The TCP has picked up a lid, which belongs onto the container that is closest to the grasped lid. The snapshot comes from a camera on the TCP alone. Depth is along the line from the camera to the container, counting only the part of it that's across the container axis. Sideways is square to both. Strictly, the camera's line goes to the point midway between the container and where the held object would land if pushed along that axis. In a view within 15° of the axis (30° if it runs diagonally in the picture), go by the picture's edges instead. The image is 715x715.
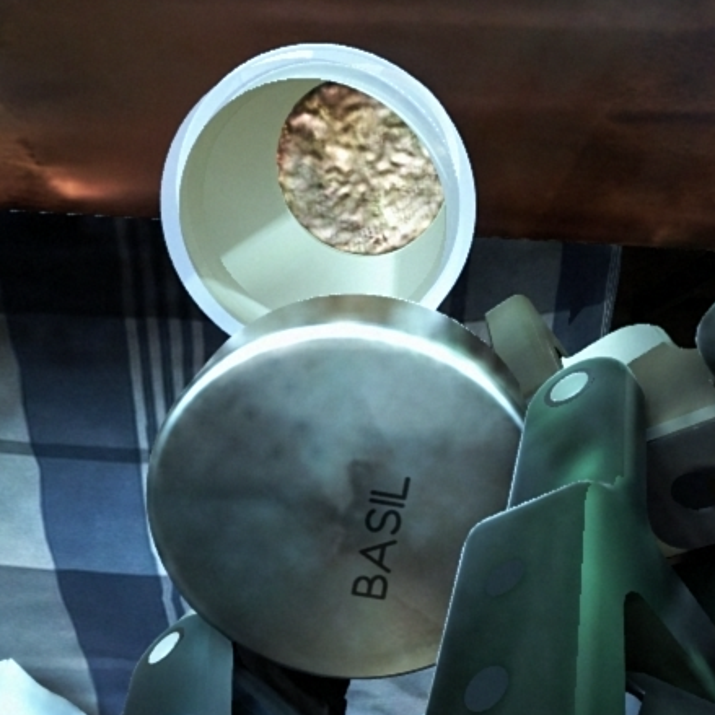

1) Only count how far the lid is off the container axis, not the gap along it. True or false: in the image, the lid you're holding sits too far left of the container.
False
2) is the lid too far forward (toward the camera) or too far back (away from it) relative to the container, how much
too far back, 22 mm
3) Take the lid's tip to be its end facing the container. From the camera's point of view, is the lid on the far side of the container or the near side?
The far side
